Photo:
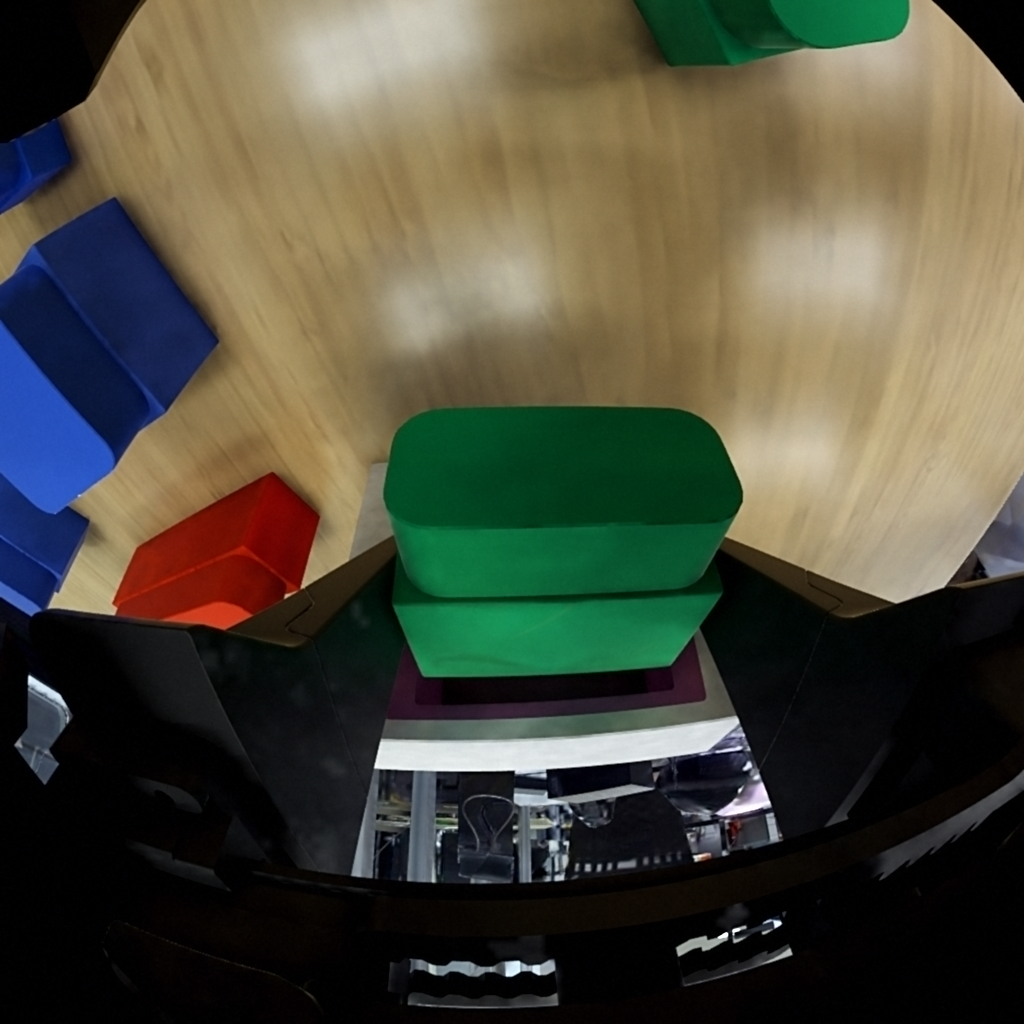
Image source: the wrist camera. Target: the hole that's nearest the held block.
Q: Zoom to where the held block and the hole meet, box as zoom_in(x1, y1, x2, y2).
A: zoom_in(210, 380, 750, 920)
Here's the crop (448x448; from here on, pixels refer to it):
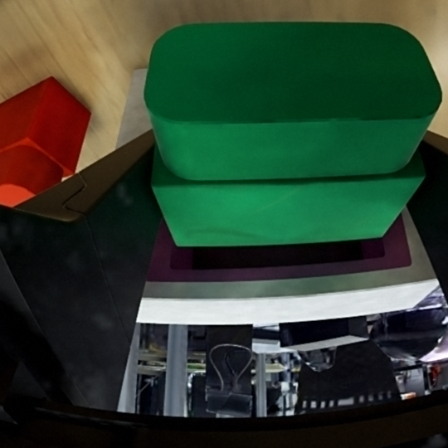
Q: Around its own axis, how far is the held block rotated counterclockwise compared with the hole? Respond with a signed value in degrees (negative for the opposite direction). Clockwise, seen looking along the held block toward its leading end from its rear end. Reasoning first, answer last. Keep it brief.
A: Across its leading end, its midline runs from (178, 200) to (374, 192)
Matched to the hole, that would run from (178, 198) to (374, 194)
So it's rolled about 1° counterclockwise
Answer: 1
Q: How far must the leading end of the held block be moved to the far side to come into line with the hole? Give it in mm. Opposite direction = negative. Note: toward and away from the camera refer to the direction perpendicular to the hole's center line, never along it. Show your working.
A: Leading end at (278, 198), hole at (275, 215)
Gap along the axis ≈ 5.3 mm
Pushed straight in, it lands at (278, 205)
Its miss has a component of 9.9 px to the far side
Scale that way ≈ 2.75 px/mm
Offset = 9.9 / 2.75 = 3.6 mm
Answer: -3.6
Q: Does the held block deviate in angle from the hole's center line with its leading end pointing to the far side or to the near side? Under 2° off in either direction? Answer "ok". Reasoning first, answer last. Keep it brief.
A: If it were straight, the held block would be seen about 28° from end-on
It's seen about 27° from end-on
Its rear end leans 28 - 27 = 1° to the near side, so its leading end points to the far side
Answer: ok
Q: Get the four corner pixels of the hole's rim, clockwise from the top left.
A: (177, 175), (367, 163), (385, 256), (169, 269)
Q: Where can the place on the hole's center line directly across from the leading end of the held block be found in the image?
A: (274, 208)
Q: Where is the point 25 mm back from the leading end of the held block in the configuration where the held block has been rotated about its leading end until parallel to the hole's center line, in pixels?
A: (276, 153)
